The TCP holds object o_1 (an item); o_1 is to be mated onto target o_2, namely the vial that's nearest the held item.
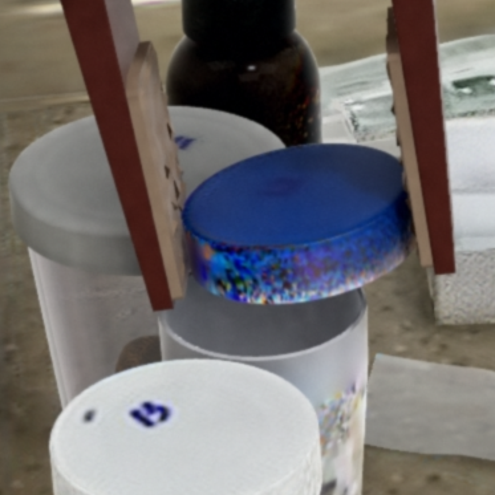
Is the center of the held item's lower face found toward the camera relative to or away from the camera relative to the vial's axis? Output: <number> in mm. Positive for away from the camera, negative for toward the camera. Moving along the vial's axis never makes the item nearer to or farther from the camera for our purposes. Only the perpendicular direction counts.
1.0

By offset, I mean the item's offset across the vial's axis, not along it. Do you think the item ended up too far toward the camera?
No

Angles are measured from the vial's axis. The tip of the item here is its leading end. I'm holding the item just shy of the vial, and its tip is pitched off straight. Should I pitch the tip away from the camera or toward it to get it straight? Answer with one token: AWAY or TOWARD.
AWAY

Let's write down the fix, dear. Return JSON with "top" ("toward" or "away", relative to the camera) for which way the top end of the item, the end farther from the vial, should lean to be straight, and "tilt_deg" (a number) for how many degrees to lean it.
{"top": "toward", "tilt_deg": 2.6}

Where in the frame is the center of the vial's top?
(262, 303)

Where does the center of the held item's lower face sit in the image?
(305, 247)

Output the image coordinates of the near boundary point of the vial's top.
(263, 359)

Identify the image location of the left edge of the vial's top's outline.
(156, 308)

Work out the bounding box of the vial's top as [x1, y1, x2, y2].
[158, 251, 364, 358]

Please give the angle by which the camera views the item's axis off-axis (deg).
63.5°

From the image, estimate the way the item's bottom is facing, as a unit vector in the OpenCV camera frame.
[0.16, 0.86, 0.47]

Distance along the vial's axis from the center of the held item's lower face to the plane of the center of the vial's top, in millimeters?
10.2 mm

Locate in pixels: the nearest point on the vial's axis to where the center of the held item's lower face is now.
(259, 252)

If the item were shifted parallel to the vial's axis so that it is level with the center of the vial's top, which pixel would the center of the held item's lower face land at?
(307, 297)

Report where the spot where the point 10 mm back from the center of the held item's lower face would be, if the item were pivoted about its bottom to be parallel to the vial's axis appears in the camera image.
(303, 196)

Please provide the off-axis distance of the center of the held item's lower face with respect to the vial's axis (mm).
8.1 mm

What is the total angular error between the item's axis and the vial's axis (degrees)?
7.8°
